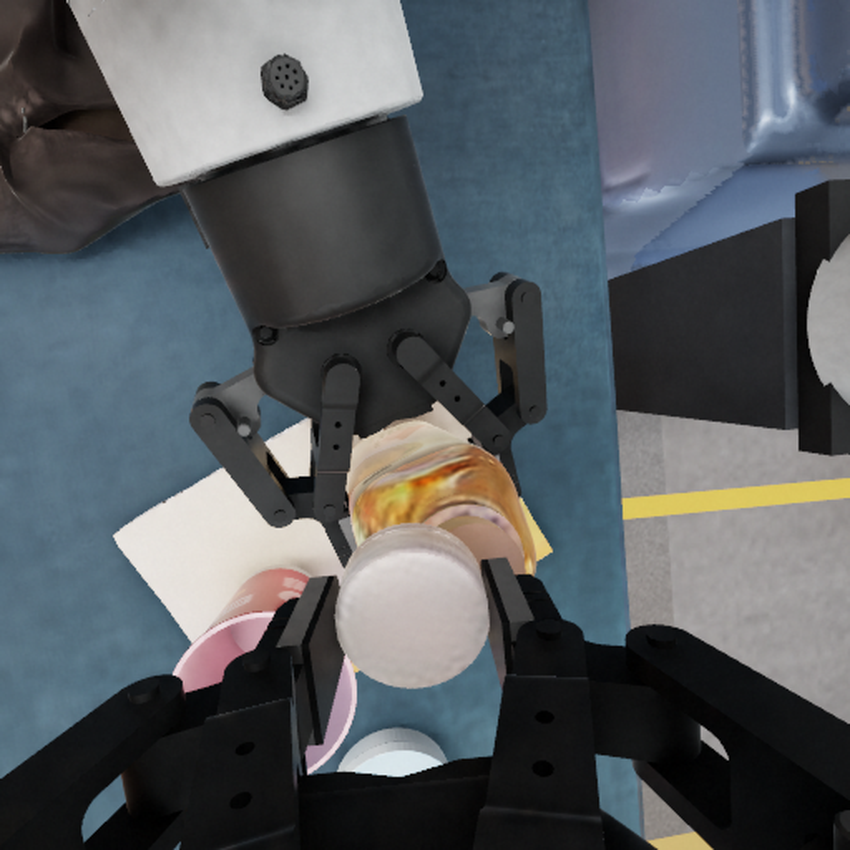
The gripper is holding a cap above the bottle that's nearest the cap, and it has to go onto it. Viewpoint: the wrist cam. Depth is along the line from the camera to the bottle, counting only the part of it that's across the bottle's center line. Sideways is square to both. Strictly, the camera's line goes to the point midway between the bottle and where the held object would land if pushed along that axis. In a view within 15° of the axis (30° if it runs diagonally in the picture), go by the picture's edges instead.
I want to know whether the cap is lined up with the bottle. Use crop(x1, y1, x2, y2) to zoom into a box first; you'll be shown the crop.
crop(230, 390, 600, 760)
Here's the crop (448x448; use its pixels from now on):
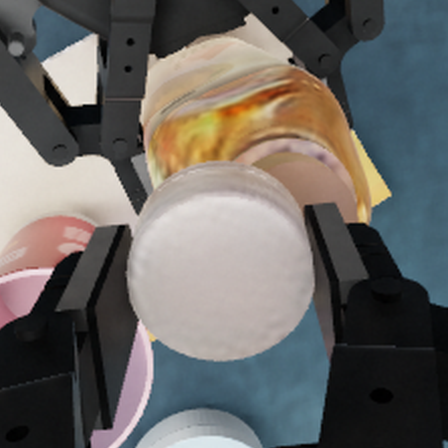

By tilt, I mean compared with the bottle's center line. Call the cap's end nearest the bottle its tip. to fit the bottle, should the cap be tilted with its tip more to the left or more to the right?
left

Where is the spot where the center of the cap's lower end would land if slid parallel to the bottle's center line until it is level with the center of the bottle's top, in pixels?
(217, 230)

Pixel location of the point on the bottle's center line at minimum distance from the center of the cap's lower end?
(301, 236)

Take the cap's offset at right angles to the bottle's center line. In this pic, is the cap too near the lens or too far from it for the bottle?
Too near

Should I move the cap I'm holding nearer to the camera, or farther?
I should move it farther.

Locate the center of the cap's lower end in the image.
(220, 239)

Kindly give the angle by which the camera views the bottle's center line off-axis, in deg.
24°

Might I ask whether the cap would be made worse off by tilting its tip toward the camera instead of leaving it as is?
Yes

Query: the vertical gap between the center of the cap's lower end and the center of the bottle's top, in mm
5.5 mm

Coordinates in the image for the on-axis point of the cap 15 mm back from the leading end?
(221, 276)

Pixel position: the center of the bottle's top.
(295, 227)

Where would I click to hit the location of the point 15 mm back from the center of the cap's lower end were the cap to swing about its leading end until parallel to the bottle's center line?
(230, 266)
